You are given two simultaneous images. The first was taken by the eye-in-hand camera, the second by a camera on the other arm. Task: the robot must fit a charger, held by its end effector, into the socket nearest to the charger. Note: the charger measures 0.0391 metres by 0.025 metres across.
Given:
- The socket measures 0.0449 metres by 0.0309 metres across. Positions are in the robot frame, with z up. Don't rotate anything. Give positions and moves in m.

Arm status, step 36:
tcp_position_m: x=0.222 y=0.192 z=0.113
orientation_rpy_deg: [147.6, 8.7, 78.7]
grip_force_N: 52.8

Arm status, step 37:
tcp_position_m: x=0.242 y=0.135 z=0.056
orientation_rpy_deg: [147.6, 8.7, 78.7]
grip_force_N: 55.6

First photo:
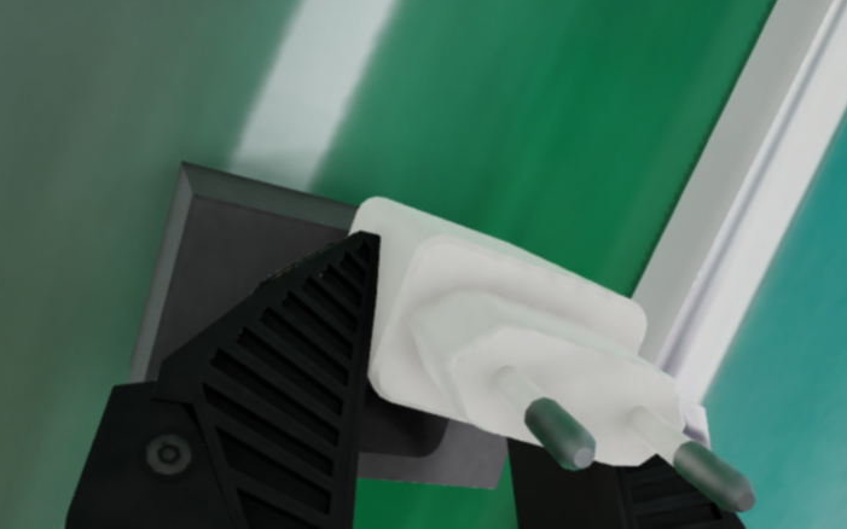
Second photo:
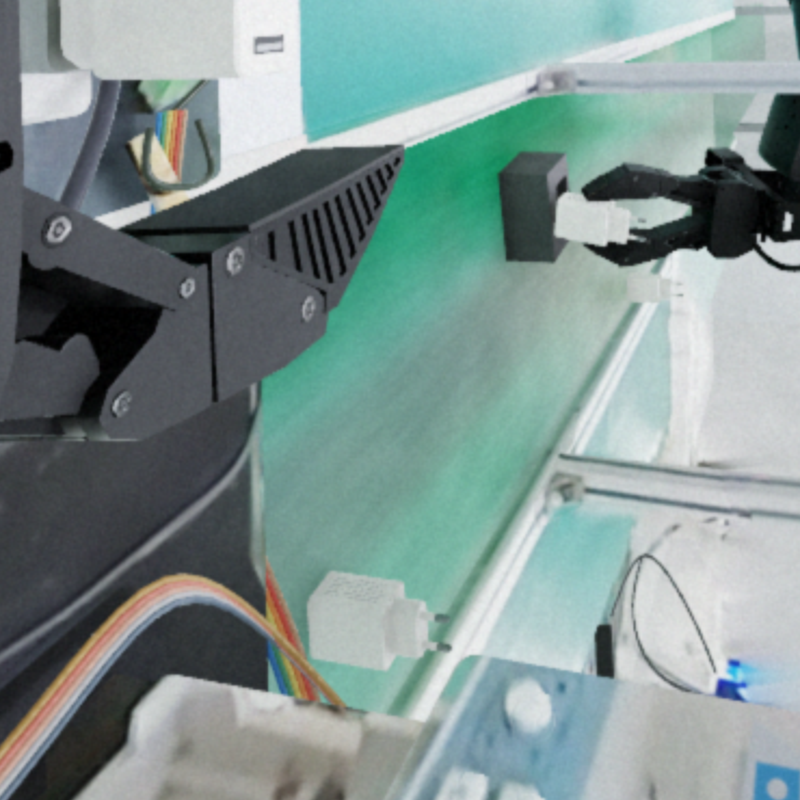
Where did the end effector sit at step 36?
x=0.222 y=0.192 z=0.113
